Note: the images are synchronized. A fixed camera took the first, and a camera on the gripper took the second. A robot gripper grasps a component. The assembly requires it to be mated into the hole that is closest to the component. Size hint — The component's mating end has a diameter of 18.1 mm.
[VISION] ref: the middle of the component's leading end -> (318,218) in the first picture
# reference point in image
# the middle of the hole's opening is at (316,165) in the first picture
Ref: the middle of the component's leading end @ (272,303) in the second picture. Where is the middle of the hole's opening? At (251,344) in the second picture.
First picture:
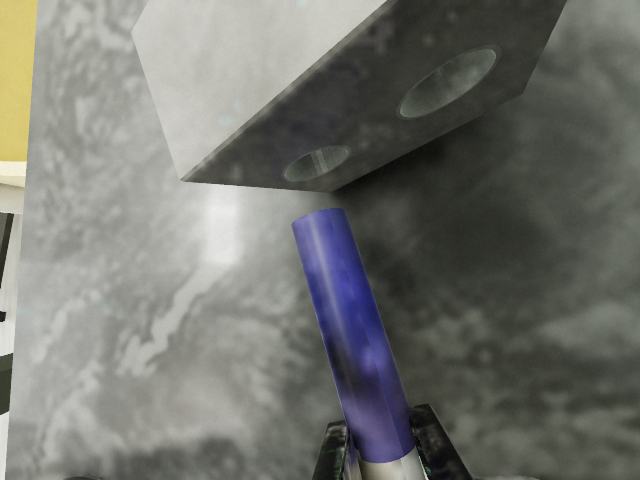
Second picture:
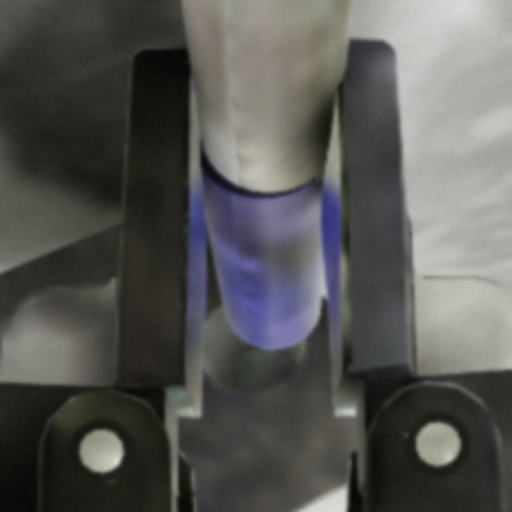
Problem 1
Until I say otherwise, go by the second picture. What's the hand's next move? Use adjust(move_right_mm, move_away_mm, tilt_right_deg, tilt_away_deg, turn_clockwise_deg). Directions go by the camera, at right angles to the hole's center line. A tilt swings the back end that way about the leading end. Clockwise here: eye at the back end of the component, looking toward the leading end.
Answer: adjust(-5.1, 0.0, 0, 9, 0)
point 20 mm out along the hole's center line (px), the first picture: (338,225)
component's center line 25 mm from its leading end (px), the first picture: (343,296)
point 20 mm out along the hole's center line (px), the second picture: (242,296)
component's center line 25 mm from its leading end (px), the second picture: (266,252)
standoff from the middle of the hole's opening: 16 mm
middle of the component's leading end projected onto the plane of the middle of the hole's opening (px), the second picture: (277,340)
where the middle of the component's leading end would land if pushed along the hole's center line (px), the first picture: (301,172)
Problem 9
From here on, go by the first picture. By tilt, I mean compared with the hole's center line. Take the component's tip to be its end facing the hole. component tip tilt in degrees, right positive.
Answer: 2
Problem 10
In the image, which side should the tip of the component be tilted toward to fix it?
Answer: Left
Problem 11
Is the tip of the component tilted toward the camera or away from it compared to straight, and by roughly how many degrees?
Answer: Away from the camera, 9°
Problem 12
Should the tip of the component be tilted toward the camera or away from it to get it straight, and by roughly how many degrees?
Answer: Toward the camera, 9°
